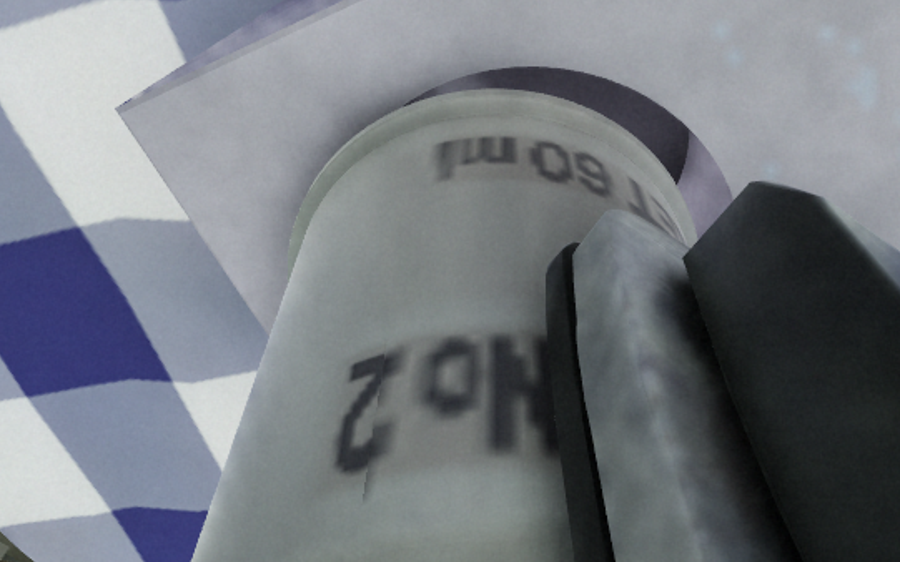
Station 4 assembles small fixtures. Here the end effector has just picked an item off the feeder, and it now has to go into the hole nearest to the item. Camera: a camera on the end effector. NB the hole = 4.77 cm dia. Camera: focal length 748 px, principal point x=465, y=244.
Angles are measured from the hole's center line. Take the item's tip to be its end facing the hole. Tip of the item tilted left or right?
Left

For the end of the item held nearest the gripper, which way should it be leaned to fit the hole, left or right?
left

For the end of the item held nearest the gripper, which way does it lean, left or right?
right

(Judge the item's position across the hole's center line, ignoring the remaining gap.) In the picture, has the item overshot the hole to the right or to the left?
It has overshot to the left.

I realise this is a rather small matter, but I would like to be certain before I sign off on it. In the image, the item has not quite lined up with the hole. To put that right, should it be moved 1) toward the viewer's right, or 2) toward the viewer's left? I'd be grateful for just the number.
1
